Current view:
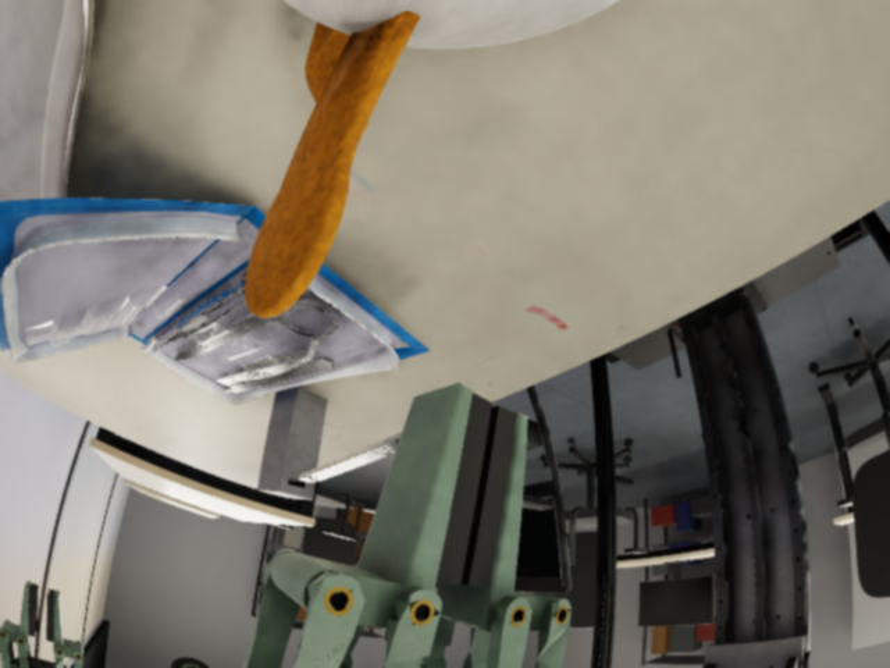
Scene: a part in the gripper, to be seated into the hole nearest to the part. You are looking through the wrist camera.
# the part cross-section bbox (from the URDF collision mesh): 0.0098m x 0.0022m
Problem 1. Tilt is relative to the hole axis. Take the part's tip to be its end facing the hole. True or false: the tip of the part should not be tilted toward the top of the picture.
False
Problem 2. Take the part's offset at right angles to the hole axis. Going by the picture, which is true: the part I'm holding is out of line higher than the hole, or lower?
higher
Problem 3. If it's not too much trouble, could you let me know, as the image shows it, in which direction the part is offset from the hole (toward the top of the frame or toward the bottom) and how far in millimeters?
Toward the top of the frame, 1.6 mm
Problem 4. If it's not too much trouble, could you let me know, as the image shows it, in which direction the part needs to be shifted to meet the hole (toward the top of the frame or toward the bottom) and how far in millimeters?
Toward the bottom of the frame, 1.6 mm
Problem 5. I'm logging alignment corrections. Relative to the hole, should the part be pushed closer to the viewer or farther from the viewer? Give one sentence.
It should be pushed farther from the viewer.
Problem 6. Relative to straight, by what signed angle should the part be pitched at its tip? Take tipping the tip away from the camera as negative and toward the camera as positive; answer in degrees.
+14°
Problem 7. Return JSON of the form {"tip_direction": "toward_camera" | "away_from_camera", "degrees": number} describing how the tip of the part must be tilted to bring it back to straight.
{"tip_direction": "toward_camera", "degrees": 14}
